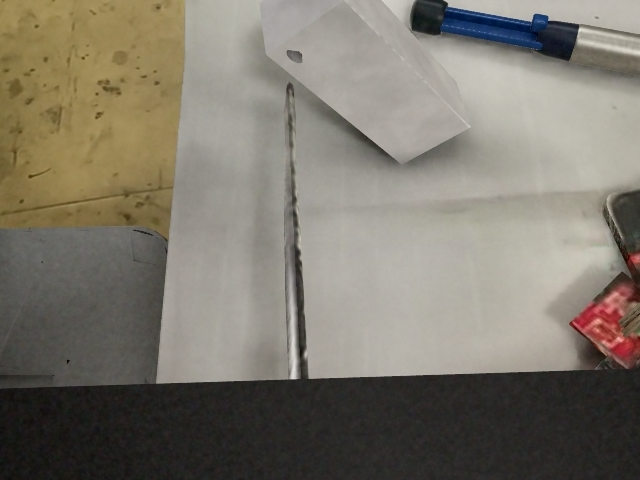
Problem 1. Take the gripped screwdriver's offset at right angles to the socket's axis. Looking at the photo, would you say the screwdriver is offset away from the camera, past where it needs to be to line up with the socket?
Yes

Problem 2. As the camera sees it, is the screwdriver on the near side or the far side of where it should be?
the far side

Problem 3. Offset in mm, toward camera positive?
-2.6 mm

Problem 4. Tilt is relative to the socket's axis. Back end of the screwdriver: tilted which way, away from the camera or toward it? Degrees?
Toward the camera, 2°

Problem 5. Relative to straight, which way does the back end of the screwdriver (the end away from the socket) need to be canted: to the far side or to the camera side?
Far side

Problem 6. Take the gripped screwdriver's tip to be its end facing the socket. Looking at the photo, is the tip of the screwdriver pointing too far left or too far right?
It's pointing too far right.

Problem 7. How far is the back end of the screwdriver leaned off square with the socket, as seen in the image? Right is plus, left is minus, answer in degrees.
-5°

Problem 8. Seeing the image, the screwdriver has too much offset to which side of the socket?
The left

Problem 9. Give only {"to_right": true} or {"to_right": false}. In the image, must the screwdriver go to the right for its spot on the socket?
{"to_right": true}

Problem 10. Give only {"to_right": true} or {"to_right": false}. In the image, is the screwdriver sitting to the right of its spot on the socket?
{"to_right": false}
